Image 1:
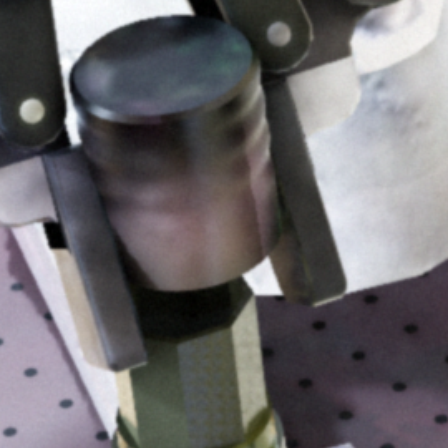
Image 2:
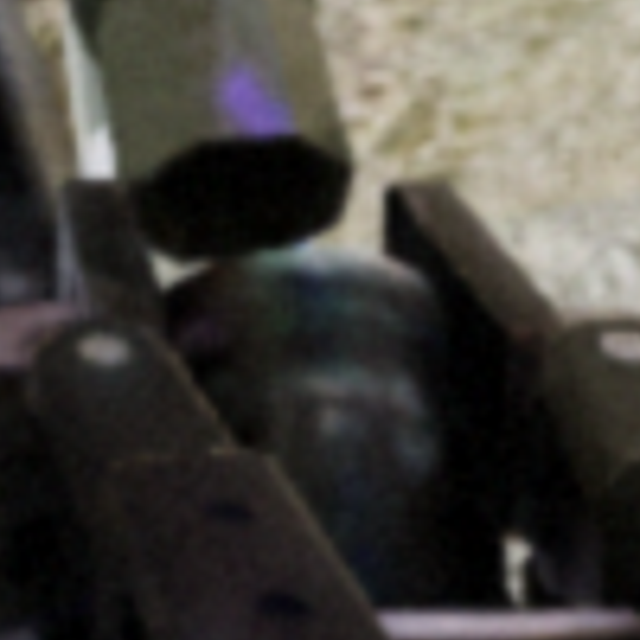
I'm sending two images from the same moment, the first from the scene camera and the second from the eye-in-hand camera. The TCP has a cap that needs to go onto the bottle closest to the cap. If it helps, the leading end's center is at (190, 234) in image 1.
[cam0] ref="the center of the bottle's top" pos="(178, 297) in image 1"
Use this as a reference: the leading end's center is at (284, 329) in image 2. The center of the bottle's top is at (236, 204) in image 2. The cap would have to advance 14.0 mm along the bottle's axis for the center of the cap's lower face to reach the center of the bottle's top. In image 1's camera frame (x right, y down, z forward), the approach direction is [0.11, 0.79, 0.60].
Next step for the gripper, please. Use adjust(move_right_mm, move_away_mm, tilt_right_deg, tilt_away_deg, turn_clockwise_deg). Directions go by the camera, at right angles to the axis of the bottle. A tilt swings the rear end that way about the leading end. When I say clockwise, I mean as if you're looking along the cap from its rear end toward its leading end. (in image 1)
adjust(-3.3, 1.4, 2, 0, 0)
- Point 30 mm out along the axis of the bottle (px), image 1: (159, 153)
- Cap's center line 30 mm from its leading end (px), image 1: (165, 86)
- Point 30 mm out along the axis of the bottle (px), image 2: (291, 471)
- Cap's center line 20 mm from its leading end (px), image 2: (319, 520)
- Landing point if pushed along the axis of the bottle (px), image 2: (259, 215)
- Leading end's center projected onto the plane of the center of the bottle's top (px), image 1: (198, 300)
